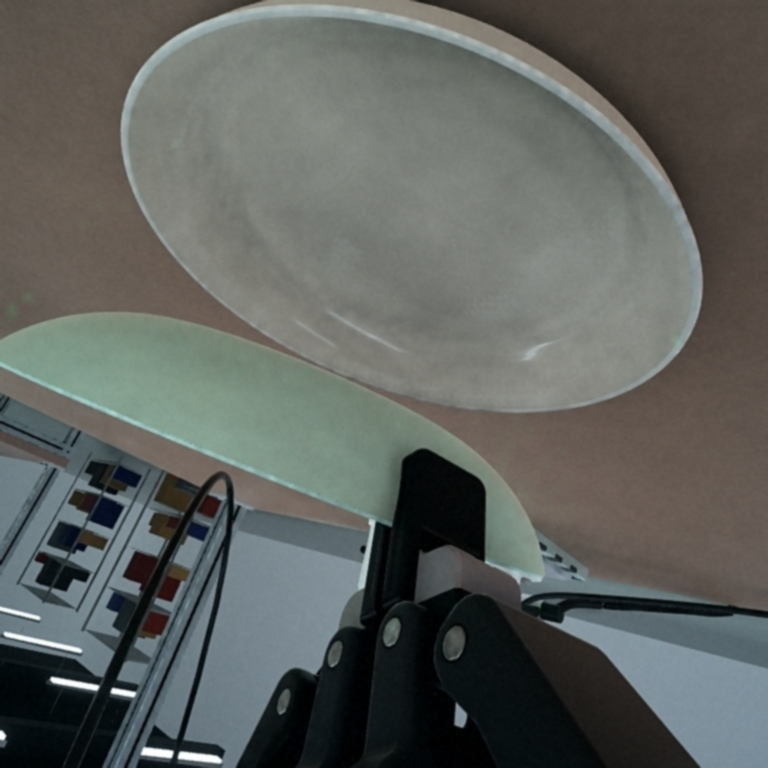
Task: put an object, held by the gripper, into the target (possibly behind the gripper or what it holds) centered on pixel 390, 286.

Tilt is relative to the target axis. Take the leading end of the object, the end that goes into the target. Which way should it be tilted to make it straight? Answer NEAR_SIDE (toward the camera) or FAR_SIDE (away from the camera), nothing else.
FAR_SIDE

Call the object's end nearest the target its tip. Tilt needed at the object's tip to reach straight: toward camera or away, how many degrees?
Away, 12°

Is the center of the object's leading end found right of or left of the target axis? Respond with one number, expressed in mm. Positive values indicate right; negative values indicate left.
-11.8

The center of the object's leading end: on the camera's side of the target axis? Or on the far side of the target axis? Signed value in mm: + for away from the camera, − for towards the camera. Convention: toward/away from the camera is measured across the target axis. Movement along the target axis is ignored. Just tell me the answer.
28.7

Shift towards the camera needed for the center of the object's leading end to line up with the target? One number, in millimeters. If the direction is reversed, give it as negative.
28.7

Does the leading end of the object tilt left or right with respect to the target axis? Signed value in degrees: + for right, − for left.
1

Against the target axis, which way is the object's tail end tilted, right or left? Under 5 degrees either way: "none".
none

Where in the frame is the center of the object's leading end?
(312, 391)

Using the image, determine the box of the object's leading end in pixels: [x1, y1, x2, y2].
[139, 310, 479, 457]

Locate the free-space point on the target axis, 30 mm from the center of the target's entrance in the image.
(362, 357)

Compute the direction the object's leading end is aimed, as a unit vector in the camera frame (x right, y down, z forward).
[0.37, -0.91, 0.17]

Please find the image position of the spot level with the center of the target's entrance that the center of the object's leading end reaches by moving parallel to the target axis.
(347, 308)
